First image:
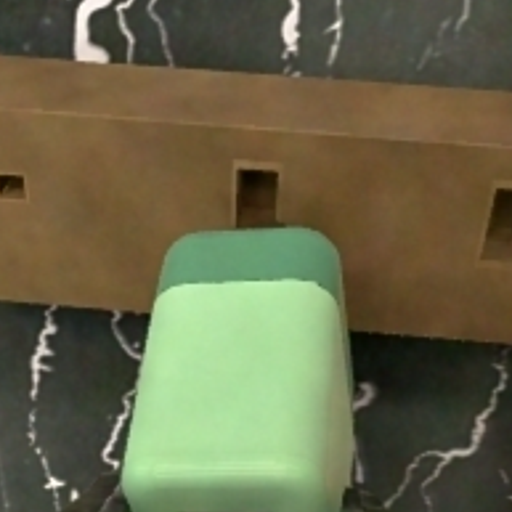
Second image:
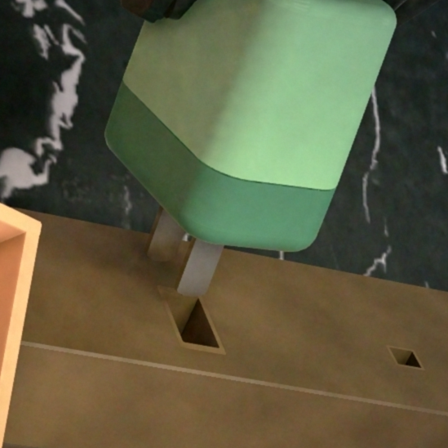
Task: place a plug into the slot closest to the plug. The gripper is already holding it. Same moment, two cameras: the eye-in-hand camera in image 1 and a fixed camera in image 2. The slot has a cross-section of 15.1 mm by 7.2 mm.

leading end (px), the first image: (272, 250)
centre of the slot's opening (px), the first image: (256, 206)
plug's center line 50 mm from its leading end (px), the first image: (246, 490)
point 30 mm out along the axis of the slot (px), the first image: (238, 312)
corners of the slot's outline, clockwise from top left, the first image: (237, 168), (278, 171), (274, 243), (235, 239)
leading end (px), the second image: (172, 277)
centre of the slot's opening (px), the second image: (190, 319)
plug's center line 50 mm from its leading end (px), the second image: (268, 20)
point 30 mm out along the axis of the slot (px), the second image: (255, 180)
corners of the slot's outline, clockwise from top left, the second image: (162, 291), (198, 297), (220, 348), (183, 342)
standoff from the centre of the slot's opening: 4.0 mm
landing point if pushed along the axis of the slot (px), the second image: (164, 294)
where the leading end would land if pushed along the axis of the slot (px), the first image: (274, 237)
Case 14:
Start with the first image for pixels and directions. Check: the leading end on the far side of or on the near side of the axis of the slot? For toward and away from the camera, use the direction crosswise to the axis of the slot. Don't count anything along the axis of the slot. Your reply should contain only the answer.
far side
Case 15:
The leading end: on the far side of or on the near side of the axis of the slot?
far side
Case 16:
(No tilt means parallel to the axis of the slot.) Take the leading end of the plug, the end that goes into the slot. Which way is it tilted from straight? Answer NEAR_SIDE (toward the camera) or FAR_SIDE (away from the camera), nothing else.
NEAR_SIDE
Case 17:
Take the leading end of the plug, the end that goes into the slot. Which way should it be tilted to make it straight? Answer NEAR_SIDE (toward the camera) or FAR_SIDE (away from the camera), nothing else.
FAR_SIDE
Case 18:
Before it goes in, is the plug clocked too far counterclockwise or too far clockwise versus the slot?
counterclockwise
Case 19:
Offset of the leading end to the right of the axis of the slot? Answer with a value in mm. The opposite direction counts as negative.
+4.0
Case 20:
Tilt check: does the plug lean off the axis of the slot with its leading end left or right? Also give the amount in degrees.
left, 1 degree
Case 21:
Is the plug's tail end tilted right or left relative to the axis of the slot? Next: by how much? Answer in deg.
right, 1 degree
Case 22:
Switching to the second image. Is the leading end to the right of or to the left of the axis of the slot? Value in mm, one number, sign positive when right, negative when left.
-6.1
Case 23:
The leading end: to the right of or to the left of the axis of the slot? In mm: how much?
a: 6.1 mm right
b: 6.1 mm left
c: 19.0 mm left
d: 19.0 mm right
b
